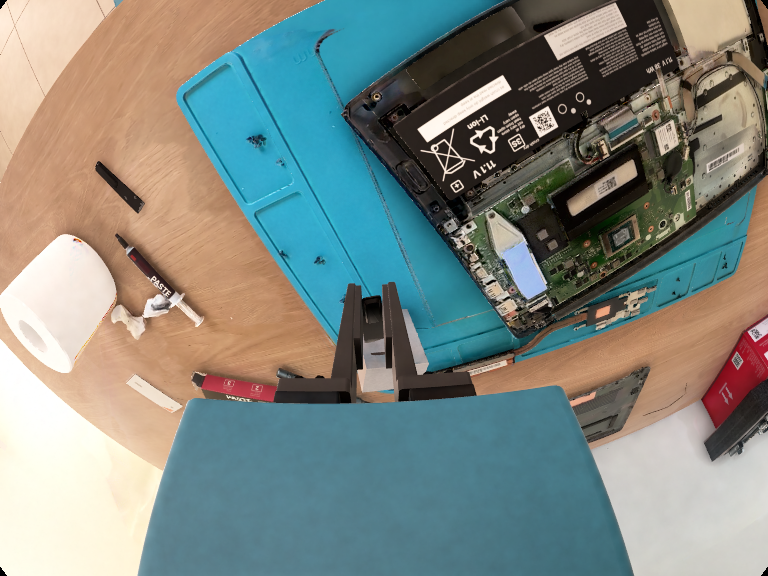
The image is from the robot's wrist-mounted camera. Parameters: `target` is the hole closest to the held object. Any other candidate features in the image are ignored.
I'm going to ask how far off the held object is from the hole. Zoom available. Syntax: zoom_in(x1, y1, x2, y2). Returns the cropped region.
zoom_in(320, 260, 440, 380)
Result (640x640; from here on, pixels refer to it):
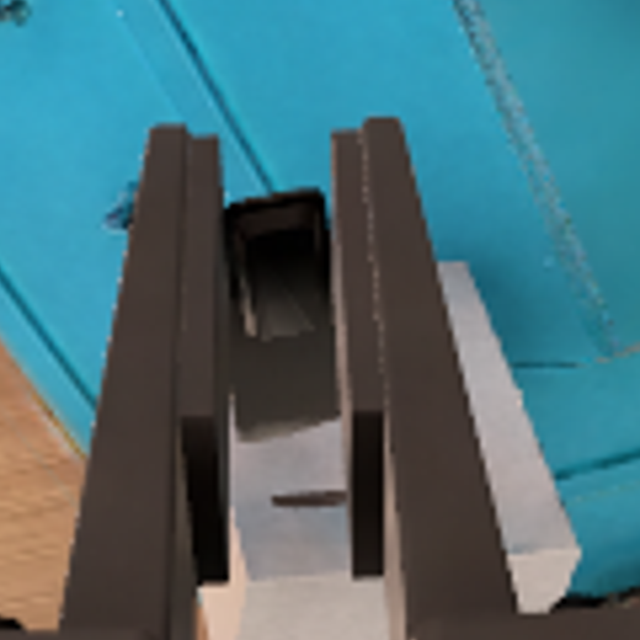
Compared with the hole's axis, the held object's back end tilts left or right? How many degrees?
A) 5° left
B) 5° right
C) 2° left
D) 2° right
A
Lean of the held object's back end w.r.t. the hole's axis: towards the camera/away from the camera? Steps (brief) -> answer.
Leading end at (292, 431)
50 mm back along its center line: (280, 253)
If it were straight, that would be at (350, 128)
The difference has a component of 110.7 px towards the camera
At about 6.04 px/mm, that's 110.7 / 6.04 = 18.3 mm
Its back end leans asin(18.3 / 50) = 21° that way, so its leading end points away from the camera
=> Towards
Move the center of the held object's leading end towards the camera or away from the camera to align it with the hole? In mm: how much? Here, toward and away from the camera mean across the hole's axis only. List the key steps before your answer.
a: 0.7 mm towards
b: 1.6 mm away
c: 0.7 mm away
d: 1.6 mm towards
Leading end at (292, 431), hole at (329, 498)
Gap along the axis ≈ 13.6 mm
Pushed straight in, it lands at (280, 497)
Its miss has a component of 8.8 px towards the camera
Scale that way ≈ 5.66 px/mm
Offset = 8.8 / 5.66 = 1.6 mm
=> b
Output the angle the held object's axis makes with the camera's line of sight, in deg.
21
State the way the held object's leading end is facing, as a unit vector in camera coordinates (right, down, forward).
[0.00, 0.51, 0.86]
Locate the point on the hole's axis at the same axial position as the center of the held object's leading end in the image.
(344, 432)
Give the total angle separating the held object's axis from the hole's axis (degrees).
22
